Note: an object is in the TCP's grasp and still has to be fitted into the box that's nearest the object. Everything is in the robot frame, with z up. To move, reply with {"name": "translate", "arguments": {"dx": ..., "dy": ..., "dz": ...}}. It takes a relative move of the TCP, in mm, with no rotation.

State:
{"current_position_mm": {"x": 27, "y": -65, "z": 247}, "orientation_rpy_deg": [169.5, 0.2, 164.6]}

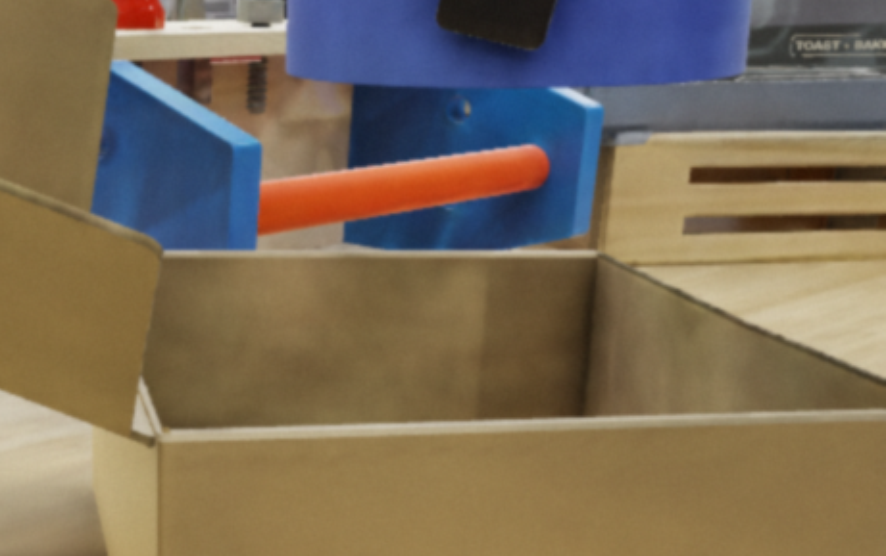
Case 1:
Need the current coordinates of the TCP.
{"x": 27, "y": -65, "z": 247}
